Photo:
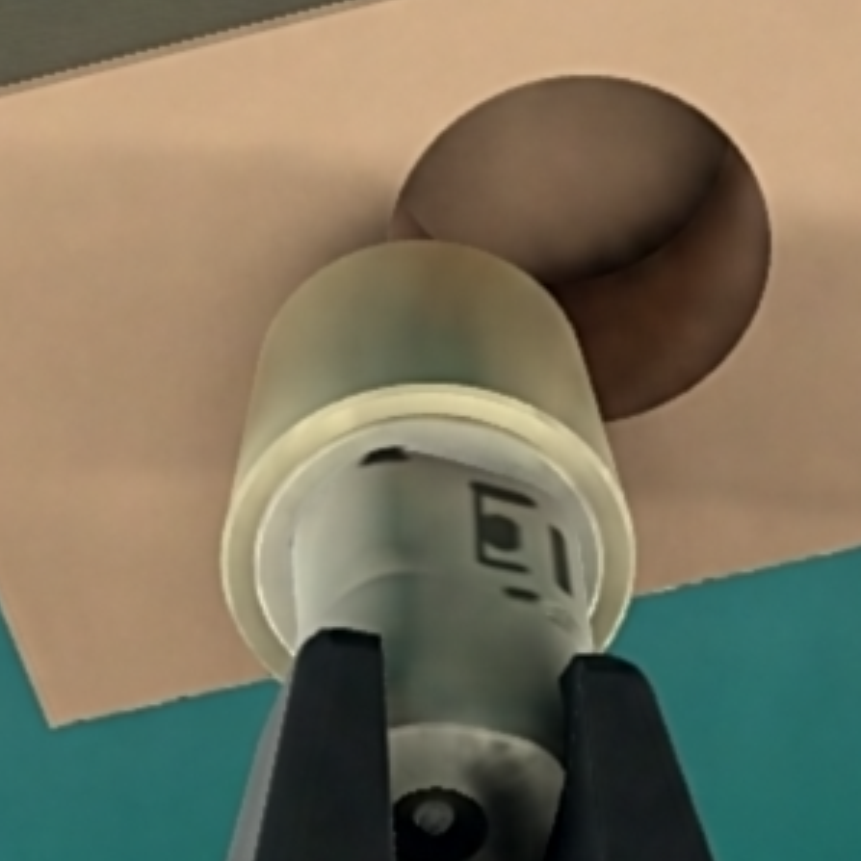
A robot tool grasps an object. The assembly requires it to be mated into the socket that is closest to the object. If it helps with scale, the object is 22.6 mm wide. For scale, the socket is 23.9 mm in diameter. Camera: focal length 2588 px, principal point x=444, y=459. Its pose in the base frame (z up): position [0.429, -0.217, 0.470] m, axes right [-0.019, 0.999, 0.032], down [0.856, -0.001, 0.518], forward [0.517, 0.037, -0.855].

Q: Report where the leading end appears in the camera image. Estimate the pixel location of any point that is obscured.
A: x=420, y=386
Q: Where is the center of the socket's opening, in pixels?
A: x=579, y=257
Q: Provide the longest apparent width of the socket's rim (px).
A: 385
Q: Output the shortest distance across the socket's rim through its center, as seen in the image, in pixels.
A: 347
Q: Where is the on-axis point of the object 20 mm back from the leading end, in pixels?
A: x=429, y=574
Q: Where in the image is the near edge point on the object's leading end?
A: x=401, y=236
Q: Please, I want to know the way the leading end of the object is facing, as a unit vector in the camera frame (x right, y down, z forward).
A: [-0.03, -0.53, 0.85]
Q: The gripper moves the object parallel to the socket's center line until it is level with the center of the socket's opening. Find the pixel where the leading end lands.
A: x=418, y=334
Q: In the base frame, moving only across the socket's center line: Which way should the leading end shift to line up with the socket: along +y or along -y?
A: +y
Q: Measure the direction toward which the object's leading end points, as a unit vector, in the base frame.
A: [-0.01, 0.00, -1.00]
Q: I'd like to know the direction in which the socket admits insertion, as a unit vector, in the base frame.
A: [0.00, 0.00, -1.00]
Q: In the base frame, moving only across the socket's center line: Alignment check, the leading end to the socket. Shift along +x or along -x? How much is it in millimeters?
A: 5.4 mm -x
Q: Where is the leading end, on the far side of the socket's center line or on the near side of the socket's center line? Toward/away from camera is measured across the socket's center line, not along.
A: Far side
